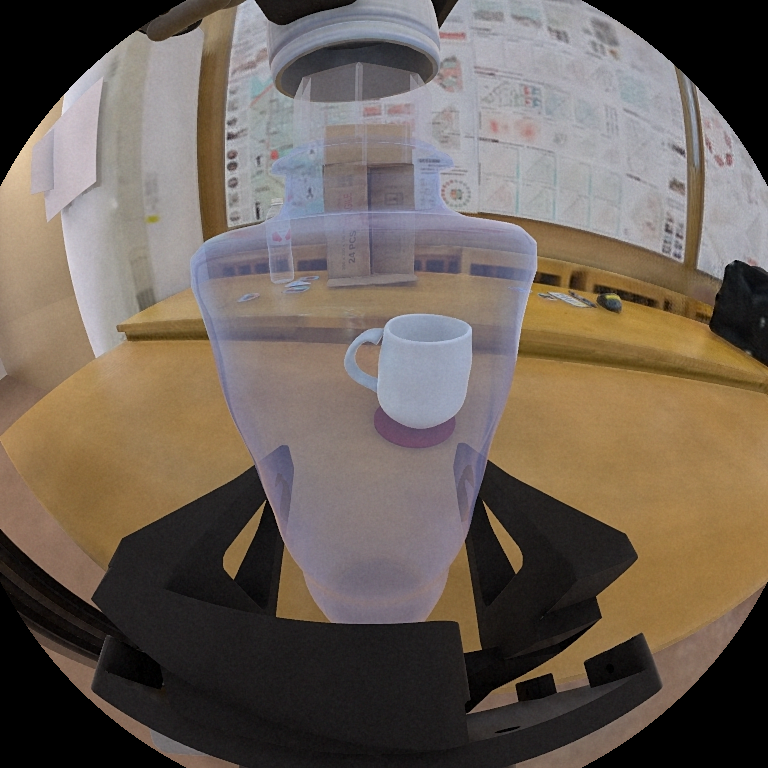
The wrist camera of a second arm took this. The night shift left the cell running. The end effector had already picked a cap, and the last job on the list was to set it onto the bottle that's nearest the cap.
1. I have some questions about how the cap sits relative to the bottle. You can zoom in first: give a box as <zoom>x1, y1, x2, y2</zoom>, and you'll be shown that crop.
<zoom>200, 0, 490, 290</zoom>
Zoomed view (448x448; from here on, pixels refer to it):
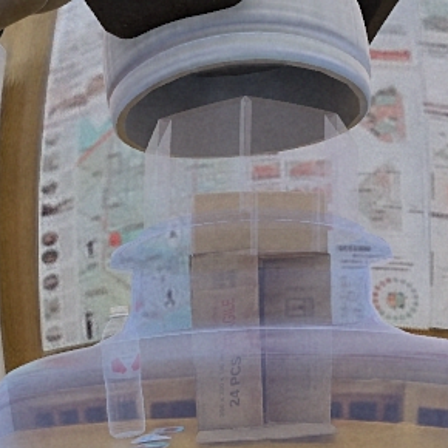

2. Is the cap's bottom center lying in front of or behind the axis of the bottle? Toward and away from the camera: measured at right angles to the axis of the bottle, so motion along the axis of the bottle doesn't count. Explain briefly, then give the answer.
Bottom at [242, 117], bottle at [250, 142]
Gap along the axis ≈ 2.6 mm
Pushed straight on, it lands at [242, 133]
Its miss has a component of 9.0 px toward the viewer
Scale that way ≈ 2.88 px/mm
Offset = 9.0 / 2.88 = 3.1 mm
Final answer: In front

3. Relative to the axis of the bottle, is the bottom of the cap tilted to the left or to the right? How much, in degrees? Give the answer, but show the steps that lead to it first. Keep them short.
Bottom at [242, 117]
10 mm back along its center line: [236, 61]
If it were straight, that would be at [243, 62]
The difference has a component of 6.8 px to the left
At about 7.9 px/mm, that's 6.8 / 7.9 = 0.9 mm
Its upper end leans asin(0.9 / 10) = 5° that way, so its bottom points to the right
Final answer: Right, 5°

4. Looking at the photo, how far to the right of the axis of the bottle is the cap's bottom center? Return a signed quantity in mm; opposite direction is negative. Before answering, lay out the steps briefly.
Bottom at [242, 117], bottle at [250, 142]
Gap along the axis ≈ 2.6 mm
Pushed straight on, it lands at [242, 133]
Its miss has a component of 9.0 px to the left
Scale that way ≈ 7.94 px/mm
Offset = 9.0 / 7.94 = 1.1 mm
Final answer: -1.1

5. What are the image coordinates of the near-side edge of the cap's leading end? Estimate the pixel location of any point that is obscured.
[241, 57]

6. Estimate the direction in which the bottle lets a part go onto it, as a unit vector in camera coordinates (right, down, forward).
[0.00, 0.85, 0.52]

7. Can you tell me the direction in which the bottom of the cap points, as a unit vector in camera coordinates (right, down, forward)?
[0.09, 0.83, 0.54]

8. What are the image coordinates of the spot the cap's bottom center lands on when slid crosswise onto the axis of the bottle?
[251, 127]
